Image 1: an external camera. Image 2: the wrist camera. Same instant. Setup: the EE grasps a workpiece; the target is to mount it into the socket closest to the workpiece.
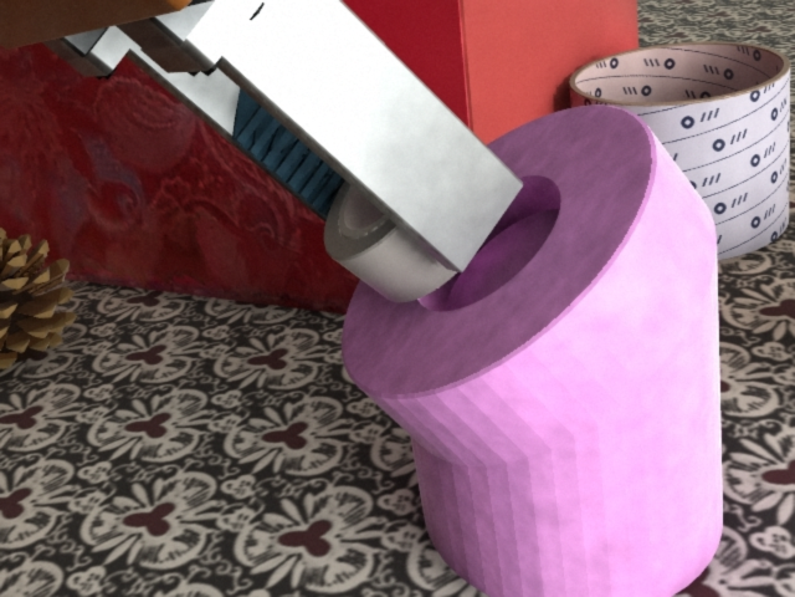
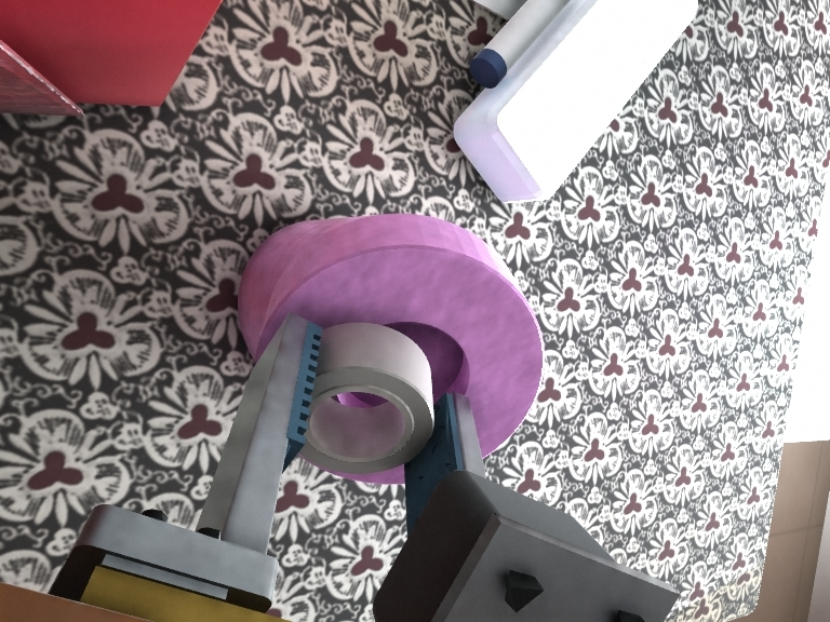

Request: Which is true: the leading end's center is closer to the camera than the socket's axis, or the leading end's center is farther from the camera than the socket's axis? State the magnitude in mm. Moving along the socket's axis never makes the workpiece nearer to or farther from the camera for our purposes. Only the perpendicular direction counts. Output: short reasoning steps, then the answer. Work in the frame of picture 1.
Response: Picture 1: leading end at [439, 231], socket at [485, 241]
Picture 2: leading end at [361, 377], socket at [402, 380]
Let g be the gap along the axis, d the offset away from picture 1's camera, and s the offset to the right in picture 1
s ≈ -6.2 mm
In picture 1 it looks 9.1 mm out along the axis: 0.88 g + 0.47 d + 0.01 s = 9.1
In picture 2 it looks -2.5 mm out along the axis: 0.59 g - 0.67 d - 0.45 s = -2.5
Solving: g = 4.2 mm, d = 11.6 mm
Final answer: farther, 11.6 mm

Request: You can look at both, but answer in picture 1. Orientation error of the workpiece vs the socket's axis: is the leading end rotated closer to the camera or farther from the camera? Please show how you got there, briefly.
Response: Leading end at [439, 231]
10 mm back along its center line: [408, 206]
If it were straight, that would be at [412, 202]
The difference has a component of 0.7 px closer to the camera
At about 1.77 px/mm, that's 0.7 / 1.77 = 0.4 mm
Its tail end leans asin(0.4 / 10) = 2° that way, so its leading end points farther from the camera
Final answer: farther

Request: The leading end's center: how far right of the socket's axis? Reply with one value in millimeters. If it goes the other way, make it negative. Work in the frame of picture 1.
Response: -6.2

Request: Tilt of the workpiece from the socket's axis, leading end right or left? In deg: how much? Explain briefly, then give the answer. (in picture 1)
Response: Leading end at [439, 231]
10 mm back along its center line: [408, 206]
If it were straight, that would be at [412, 202]
The difference has a component of 5.6 px left
At about 4.4 px/mm, that's 5.6 / 4.4 = 1.3 mm
Its tail end leans asin(1.3 / 10) = 7° that way, so its leading end points right
Final answer: right, 7 degrees
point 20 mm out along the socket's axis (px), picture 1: [430, 180]
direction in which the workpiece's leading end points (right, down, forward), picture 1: [0.71, 0.53, 0.47]
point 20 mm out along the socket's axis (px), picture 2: [408, 424]
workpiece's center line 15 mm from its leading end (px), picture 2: [358, 415]
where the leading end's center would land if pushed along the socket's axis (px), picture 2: [361, 368]
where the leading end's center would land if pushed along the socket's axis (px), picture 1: [449, 242]

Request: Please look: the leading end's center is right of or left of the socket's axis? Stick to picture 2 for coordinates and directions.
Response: left

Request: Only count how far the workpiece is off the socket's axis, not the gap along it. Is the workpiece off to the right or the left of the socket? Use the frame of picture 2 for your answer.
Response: It's off to the left.
